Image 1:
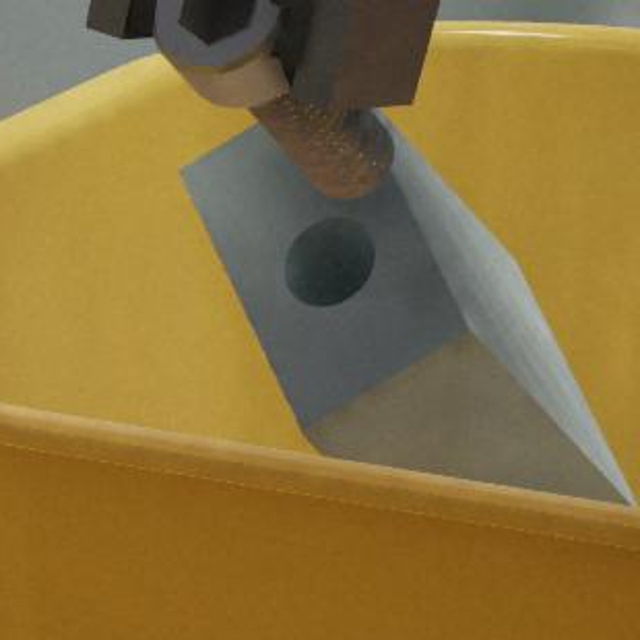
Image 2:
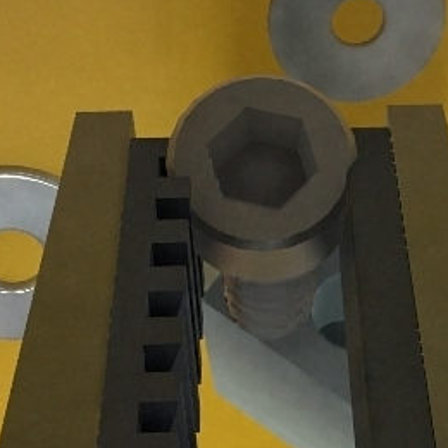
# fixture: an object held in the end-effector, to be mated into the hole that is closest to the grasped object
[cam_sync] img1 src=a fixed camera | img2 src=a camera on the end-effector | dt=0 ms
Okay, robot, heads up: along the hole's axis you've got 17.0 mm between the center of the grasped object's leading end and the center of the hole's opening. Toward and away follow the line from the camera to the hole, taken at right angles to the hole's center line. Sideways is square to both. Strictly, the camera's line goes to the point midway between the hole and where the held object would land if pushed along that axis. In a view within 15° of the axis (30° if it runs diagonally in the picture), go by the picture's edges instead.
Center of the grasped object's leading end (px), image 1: [353, 160]
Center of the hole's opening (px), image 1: [329, 261]
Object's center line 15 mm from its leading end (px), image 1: [284, 80]
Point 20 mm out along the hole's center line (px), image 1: [234, 160]
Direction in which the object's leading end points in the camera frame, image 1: [0.44, 0.38, 0.81]
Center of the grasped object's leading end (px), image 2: [269, 298]
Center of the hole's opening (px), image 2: [352, 309]
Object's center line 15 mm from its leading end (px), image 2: [266, 235]
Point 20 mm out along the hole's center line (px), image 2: [368, 237]
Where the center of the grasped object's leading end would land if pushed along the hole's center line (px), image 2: [270, 351]
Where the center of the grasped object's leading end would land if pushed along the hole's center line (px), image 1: [432, 247]

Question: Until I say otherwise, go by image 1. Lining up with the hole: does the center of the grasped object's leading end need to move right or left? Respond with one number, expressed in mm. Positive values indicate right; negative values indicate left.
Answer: -7

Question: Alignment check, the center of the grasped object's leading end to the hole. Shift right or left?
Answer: Left

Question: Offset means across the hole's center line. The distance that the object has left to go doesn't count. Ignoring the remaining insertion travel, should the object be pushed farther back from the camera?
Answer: Yes.

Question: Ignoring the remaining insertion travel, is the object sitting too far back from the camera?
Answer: No.
